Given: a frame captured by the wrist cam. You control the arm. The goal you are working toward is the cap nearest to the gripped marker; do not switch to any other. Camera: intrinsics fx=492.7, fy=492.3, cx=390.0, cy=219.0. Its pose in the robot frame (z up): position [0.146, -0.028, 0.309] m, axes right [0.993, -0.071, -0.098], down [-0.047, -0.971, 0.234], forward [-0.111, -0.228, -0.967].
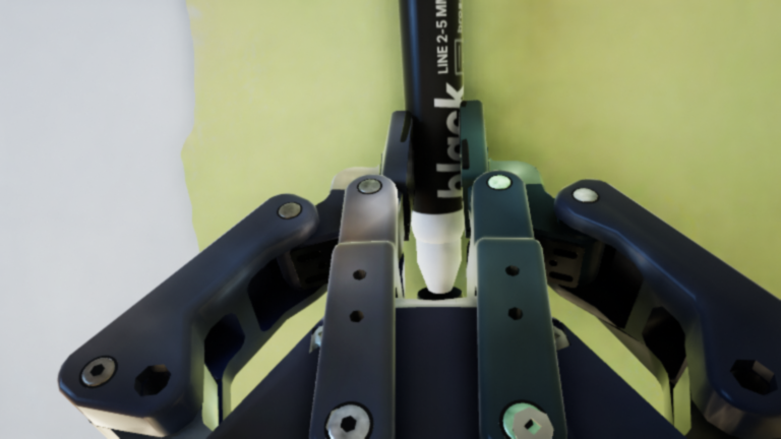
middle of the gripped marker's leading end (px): (440, 288)
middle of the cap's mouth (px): (439, 293)
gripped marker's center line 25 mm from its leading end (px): (437, 217)
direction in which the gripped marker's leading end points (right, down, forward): [0.06, 0.95, 0.30]
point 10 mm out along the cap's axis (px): (438, 265)
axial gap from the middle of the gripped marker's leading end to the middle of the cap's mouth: 1.3 mm
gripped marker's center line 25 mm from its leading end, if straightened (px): (436, 215)
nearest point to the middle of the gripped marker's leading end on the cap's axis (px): (439, 289)
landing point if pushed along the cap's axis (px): (440, 291)
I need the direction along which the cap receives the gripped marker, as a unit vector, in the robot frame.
[0.00, -1.00, 0.02]
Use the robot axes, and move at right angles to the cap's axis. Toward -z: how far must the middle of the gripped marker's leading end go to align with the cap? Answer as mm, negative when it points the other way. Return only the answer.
-1.6
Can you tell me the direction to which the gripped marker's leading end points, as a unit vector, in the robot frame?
[-0.02, -1.00, -0.07]
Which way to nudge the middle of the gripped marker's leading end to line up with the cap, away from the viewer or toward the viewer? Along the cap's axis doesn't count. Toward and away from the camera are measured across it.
toward
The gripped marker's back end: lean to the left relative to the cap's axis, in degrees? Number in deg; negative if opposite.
-0.8
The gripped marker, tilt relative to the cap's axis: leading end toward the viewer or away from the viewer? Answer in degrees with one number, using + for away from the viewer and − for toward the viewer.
+4.9
